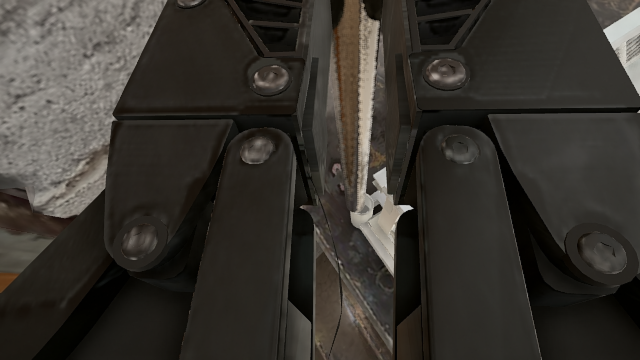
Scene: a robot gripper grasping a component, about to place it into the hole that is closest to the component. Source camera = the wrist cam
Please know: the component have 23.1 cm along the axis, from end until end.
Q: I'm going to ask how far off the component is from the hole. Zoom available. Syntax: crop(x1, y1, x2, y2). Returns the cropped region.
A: crop(300, 140, 400, 240)
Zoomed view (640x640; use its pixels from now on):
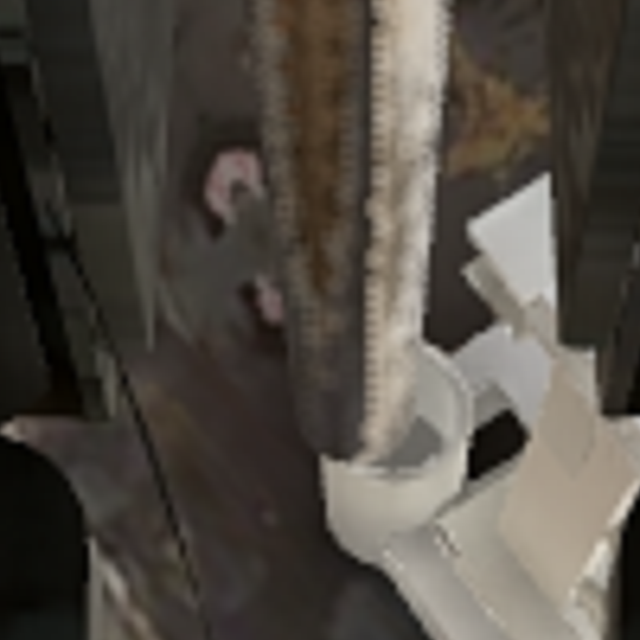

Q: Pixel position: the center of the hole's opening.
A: [394, 410]

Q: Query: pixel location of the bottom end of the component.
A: [354, 406]

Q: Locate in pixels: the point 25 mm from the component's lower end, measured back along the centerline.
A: [353, 353]

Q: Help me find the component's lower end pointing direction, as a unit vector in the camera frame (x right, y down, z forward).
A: [0.11, 0.32, 0.94]

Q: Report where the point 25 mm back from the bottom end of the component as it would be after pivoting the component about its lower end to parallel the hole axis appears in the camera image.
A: [352, 348]

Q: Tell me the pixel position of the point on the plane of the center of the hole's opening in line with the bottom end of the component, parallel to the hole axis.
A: [354, 410]

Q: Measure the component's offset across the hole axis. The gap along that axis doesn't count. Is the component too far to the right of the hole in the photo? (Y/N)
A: N

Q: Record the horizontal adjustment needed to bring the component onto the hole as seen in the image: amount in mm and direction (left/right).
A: 5 mm right

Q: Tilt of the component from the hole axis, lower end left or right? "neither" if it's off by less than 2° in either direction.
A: neither

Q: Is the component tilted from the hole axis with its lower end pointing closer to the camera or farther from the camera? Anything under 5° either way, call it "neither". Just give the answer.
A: neither

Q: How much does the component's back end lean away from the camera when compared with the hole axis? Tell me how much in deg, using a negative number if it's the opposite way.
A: -1

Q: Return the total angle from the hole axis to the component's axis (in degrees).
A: 1
